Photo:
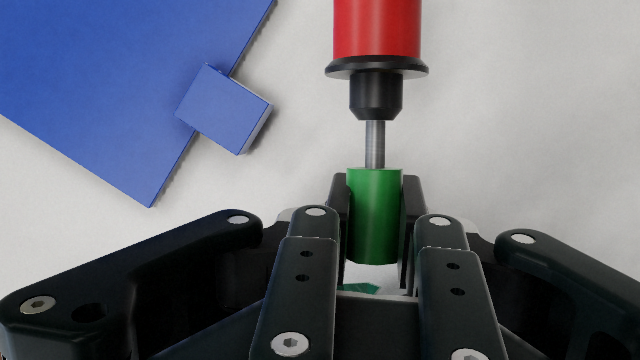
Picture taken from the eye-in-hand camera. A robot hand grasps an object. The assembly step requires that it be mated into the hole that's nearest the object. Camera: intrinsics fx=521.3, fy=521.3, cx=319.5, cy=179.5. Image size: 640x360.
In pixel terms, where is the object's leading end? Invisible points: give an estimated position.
(373, 259)

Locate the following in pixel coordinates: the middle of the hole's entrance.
(345, 292)

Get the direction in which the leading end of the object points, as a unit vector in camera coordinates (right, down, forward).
[-0.01, 1.00, 0.08]

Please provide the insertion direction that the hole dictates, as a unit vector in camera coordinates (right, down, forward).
[0.16, 0.99, 0.06]

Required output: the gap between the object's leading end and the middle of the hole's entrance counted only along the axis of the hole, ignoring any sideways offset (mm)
10.5 mm

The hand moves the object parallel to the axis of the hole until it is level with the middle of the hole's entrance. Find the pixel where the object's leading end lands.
(378, 292)

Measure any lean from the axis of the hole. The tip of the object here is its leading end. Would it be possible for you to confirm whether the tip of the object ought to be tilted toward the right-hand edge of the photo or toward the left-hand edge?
It ought to be tilted toward the right-hand edge.

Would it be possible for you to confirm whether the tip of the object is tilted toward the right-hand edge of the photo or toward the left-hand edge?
It is tilted toward the left-hand edge.

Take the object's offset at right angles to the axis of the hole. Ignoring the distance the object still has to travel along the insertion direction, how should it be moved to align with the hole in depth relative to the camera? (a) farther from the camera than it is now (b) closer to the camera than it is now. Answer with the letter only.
a

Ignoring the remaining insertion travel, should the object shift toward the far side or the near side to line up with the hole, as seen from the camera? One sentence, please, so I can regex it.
It should shift toward the far side.

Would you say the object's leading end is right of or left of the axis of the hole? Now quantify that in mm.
right, 10.2 mm

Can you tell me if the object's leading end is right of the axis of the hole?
yes
